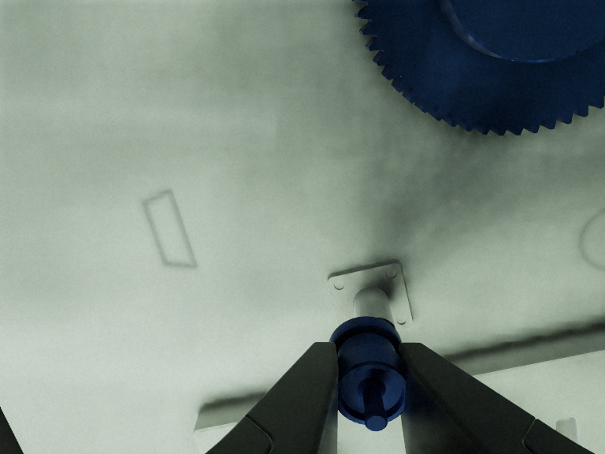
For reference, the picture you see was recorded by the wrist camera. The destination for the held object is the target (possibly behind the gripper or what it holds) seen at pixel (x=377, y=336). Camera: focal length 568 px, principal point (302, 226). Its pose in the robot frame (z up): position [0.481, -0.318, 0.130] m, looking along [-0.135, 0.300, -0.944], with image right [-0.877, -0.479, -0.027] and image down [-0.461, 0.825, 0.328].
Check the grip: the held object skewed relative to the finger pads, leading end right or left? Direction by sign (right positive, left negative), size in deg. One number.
0
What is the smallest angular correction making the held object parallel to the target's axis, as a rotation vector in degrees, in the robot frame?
[1, 1, 0]
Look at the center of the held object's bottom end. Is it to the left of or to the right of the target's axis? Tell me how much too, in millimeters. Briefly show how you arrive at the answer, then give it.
Leading end at (364, 347), target at (377, 336)
Gap along the axis ≈ 6.5 mm
Pushed straight on, it lands at (362, 331)
Its miss has a component of 13.7 px left
Scale that way ≈ 4.76 px/mm
Offset = 13.7 / 4.76 = 2.9 mm
=> Left, 2.9 mm
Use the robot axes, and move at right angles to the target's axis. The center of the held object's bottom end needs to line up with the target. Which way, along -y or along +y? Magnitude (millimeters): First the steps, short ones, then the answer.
Move right ≈ 2.9 mm, along [-0.77, -0.63, 0.00]
Move to the far side ≈ 1.8 mm, along [-0.63, 0.77, 0.00]
y: 2.9 × -0.63 + 1.8 × 0.77 = -0.4 mm
=> -y, 0.4 mm
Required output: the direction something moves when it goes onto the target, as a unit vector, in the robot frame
[0.00, 0.00, -1.00]
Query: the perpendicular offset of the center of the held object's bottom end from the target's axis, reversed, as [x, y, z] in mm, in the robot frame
[-3.4, -0.4, 0.0]
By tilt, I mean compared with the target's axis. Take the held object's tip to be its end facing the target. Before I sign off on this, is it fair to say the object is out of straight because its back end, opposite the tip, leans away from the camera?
Yes
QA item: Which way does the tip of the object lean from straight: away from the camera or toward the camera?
The tip leans 2° toward the camera.
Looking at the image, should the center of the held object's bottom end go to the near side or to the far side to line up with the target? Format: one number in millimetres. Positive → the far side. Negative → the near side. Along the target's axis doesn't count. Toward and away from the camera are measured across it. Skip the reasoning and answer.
1.8
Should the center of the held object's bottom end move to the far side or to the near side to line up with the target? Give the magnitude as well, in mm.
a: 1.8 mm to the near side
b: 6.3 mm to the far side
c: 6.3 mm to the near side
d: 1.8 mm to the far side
d
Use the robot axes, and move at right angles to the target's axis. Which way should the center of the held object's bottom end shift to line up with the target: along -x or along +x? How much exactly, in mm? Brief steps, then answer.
Move right ≈ 2.9 mm, along [-0.77, -0.63, 0.00]
Move to the far side ≈ 1.8 mm, along [-0.63, 0.77, 0.00]
x: 2.9 × -0.77 + 1.8 × -0.63 = -3.4 mm
=> -x, 3.4 mm
